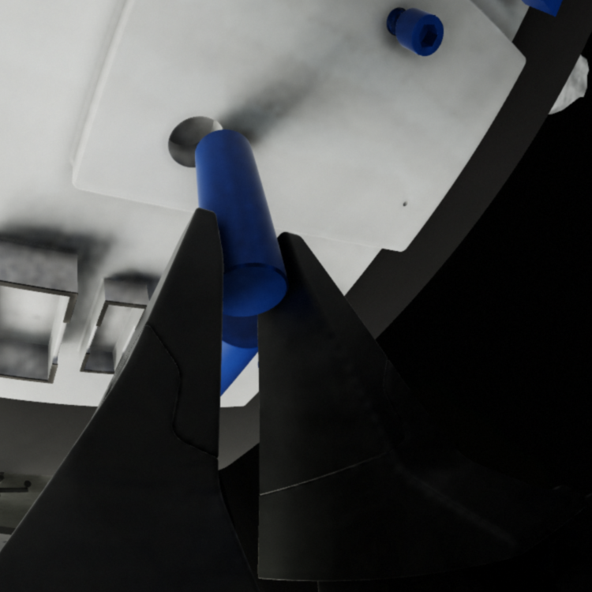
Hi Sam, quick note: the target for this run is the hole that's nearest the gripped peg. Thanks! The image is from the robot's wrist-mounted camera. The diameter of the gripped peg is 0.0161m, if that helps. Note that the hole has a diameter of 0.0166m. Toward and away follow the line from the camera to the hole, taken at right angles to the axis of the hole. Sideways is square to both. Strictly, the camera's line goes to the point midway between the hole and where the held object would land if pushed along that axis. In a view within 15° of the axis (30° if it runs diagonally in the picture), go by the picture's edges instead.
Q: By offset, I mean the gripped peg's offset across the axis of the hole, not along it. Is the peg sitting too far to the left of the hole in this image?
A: No

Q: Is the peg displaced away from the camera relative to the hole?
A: Yes

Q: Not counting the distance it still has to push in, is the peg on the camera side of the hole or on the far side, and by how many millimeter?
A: On the far side, 3.0 mm.

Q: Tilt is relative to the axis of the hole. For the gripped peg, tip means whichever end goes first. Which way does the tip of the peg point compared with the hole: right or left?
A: Right

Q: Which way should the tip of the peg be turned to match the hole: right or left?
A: Left

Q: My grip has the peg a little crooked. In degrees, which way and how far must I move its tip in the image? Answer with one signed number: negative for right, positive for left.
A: 9.6°
